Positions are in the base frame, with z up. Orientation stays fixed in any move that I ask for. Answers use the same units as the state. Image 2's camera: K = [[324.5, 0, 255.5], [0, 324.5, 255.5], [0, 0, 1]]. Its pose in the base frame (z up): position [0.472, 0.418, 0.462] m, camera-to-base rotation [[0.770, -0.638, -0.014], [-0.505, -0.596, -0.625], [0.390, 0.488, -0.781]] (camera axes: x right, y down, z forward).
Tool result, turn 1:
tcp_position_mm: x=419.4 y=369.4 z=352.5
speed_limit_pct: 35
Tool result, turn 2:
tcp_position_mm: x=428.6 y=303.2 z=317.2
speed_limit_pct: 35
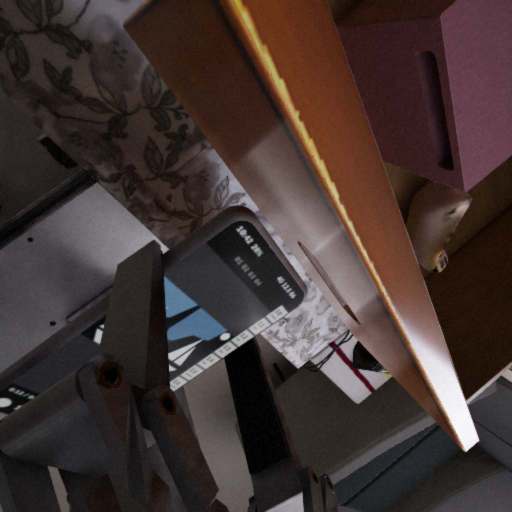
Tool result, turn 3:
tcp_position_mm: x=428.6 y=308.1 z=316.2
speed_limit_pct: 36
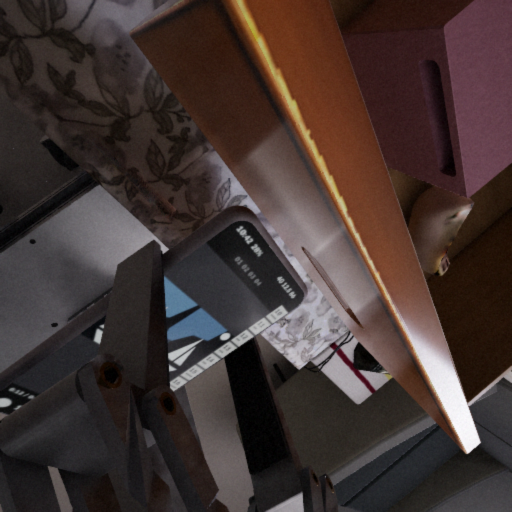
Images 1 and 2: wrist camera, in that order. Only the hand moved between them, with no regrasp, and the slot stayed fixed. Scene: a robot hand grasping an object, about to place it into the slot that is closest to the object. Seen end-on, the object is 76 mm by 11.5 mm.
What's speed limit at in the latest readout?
36%
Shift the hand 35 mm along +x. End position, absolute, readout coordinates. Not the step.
x=463.6 y=308.1 z=316.2
